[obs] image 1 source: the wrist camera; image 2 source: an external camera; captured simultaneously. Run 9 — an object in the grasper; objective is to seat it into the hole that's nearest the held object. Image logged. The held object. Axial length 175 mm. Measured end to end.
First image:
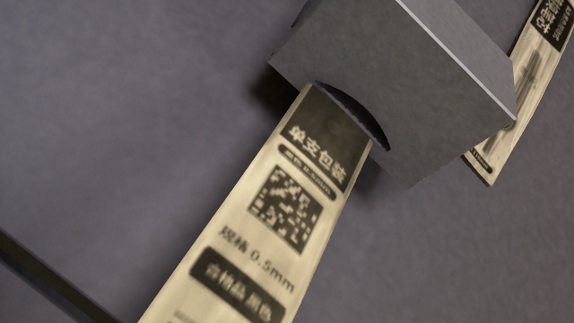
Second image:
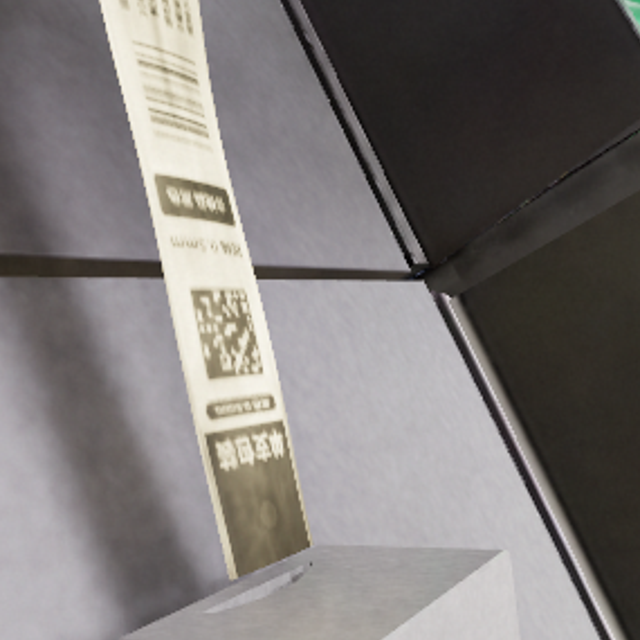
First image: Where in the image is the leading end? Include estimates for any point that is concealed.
[342, 111]
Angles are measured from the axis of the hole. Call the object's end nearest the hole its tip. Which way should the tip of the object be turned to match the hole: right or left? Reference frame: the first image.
Left
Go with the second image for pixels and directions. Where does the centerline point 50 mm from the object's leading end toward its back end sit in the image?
[220, 290]
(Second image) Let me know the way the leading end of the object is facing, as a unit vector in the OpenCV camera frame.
[0.20, 0.98, -0.04]
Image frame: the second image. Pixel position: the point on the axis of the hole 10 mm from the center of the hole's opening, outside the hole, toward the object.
[265, 529]
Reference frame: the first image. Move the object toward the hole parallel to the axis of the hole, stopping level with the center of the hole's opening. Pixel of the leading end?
[344, 105]
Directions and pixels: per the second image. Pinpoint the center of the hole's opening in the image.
[273, 586]
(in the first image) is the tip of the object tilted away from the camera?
no
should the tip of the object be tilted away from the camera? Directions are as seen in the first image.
yes
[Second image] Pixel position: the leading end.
[277, 561]
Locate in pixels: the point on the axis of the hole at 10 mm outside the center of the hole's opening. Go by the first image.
[350, 129]
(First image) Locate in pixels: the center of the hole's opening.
[357, 112]
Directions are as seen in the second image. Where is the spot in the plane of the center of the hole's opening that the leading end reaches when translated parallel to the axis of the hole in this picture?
[279, 579]
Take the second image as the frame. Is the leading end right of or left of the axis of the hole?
right
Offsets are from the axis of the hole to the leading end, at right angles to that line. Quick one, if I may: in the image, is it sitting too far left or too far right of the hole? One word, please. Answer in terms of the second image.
right
